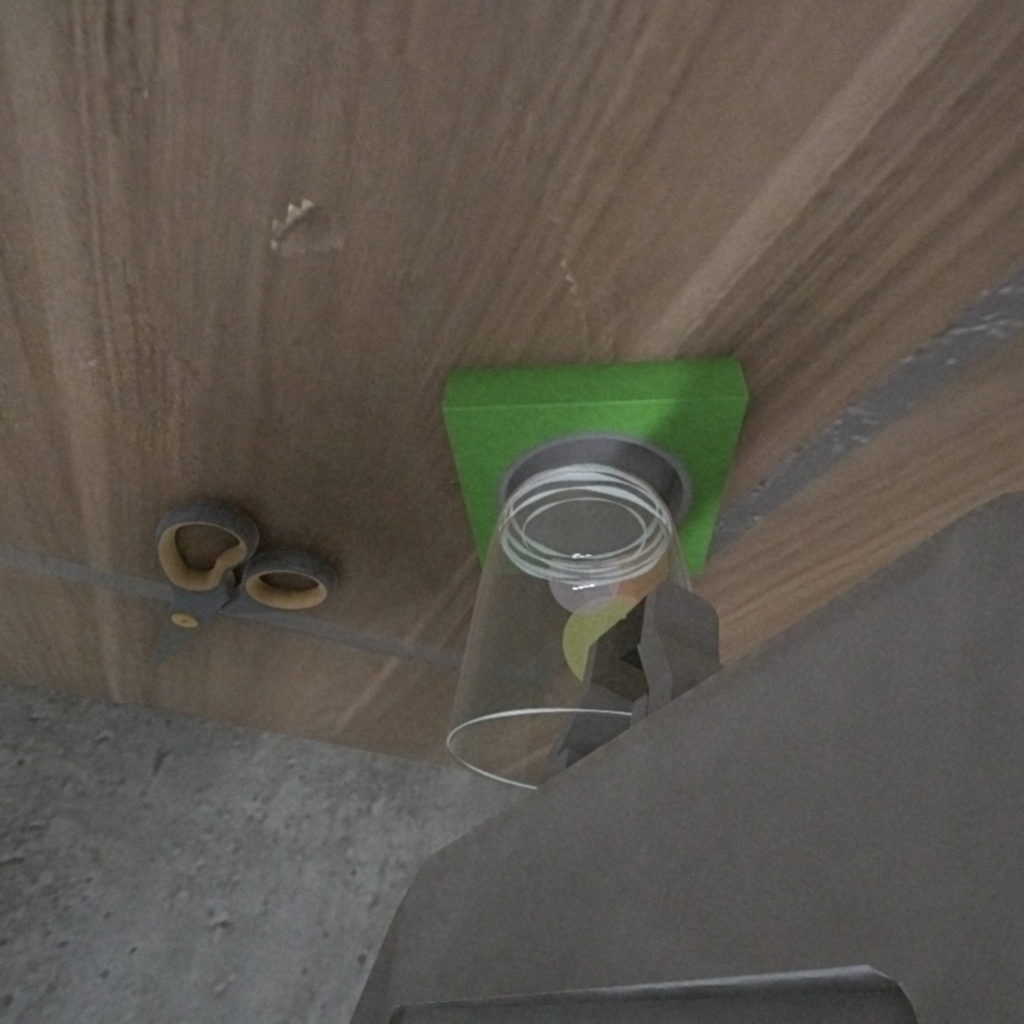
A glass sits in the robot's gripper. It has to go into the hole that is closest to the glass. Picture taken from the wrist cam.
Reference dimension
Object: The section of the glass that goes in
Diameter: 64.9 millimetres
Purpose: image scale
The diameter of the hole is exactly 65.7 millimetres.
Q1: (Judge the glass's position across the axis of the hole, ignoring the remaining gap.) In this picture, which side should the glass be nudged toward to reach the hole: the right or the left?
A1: It should be nudged toward the right.
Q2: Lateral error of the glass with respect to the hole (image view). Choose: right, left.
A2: Left
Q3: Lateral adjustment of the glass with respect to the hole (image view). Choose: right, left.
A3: Right
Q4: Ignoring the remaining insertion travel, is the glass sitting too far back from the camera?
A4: Yes.
